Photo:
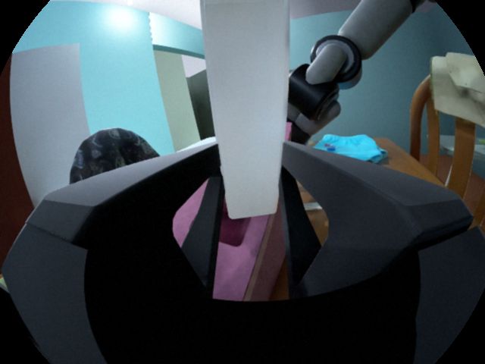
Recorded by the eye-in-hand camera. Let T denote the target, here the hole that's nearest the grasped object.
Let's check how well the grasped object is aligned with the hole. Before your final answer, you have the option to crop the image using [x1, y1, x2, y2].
[120, 10, 410, 300]
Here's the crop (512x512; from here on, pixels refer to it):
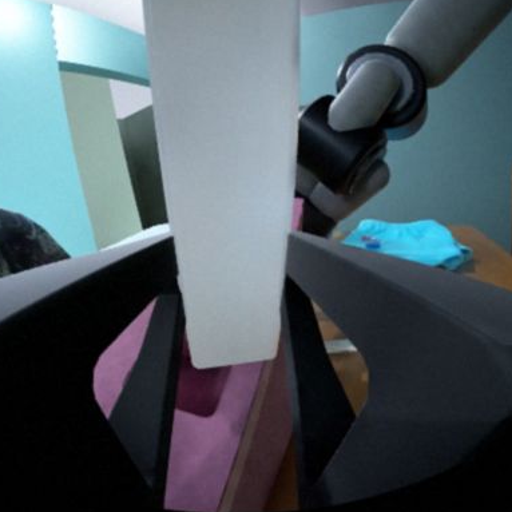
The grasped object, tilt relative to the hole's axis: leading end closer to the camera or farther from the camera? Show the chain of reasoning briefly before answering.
If it were straight, the grasped object would be seen about 40° from end-on
It's seen about 42° from end-on
Its rear end leans 42 - 40 = 2° farther from the camera, so its leading end points closer to the camera
Final answer: closer
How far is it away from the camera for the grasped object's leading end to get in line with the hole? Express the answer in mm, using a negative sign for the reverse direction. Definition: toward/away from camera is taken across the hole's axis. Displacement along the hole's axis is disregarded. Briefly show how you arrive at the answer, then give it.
Leading end at (228, 333), hole at (182, 363)
Gap along the axis ≈ 3.5 mm
Pushed straight in, it lands at (229, 340)
Its miss has a component of 15.3 px farther from the camera
Scale that way ≈ 2.29 px/mm
Offset = 15.3 / 2.29 = 6.7 mm
Final answer: -6.7
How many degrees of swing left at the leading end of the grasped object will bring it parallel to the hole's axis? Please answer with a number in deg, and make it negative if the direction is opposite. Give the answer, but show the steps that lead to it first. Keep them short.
Leading end at (228, 333)
50 mm back along its center line: (222, 196)
If it were straight, that would be at (219, 199)
The difference has a component of 4.7 px right
At about 4.04 px/mm, that's 4.7 / 4.04 = 1.2 mm
Its rear end leans asin(1.2 / 50) = 1° that way, so its leading end points left
Final answer: -1
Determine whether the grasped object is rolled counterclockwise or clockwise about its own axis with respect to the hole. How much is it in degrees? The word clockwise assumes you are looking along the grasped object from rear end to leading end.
counterclockwise, 27°
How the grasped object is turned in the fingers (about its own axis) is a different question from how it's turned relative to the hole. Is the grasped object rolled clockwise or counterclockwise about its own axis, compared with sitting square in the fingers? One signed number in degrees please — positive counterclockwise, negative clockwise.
11
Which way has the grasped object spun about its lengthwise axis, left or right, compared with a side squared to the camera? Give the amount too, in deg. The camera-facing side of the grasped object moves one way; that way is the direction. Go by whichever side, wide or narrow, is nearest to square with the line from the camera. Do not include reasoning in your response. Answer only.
right, 8°
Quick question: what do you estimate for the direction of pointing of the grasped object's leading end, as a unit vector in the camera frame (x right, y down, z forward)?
[0.05, 0.74, 0.67]
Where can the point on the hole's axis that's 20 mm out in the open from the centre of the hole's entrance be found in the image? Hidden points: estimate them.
(171, 323)
